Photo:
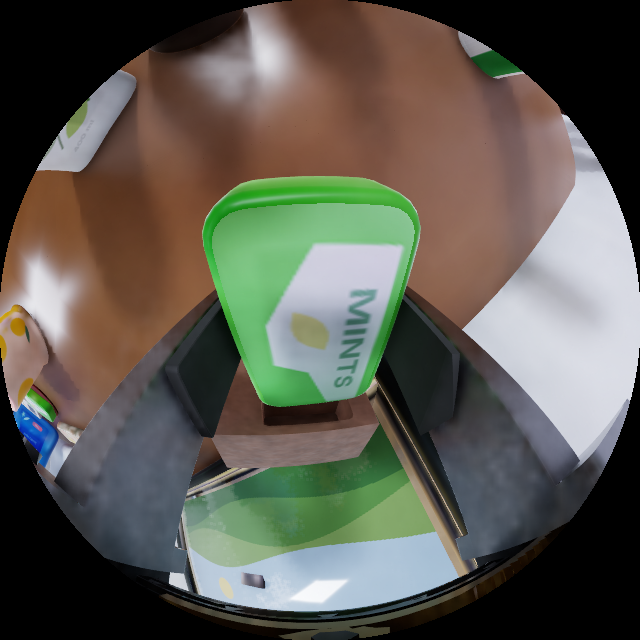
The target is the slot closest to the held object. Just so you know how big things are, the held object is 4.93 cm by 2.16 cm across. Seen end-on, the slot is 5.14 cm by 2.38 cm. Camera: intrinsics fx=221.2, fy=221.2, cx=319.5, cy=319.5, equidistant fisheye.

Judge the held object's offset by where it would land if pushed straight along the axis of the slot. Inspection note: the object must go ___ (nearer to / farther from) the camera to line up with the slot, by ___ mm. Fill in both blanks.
Farther from, 4.6 mm
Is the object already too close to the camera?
Yes
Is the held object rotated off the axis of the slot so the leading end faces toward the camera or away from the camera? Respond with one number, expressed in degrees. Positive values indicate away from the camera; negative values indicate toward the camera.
14
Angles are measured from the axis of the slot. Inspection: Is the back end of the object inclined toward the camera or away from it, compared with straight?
The back end is inclined 14° toward the camera.
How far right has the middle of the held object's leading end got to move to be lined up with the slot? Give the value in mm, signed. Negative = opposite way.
-1.5
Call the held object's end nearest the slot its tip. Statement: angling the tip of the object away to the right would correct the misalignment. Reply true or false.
false
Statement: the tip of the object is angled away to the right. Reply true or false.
true
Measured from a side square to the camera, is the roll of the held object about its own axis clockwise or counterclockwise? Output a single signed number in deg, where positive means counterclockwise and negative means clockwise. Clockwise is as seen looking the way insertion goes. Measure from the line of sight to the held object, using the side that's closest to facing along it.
7
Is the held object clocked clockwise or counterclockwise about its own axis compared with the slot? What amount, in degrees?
clockwise, 2°
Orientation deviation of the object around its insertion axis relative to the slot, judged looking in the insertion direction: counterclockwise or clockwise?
clockwise
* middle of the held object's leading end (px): (313, 385)
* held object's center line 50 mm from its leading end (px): (312, 307)
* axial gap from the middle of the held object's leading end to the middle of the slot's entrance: 23.6 mm
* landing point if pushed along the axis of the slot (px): (308, 413)
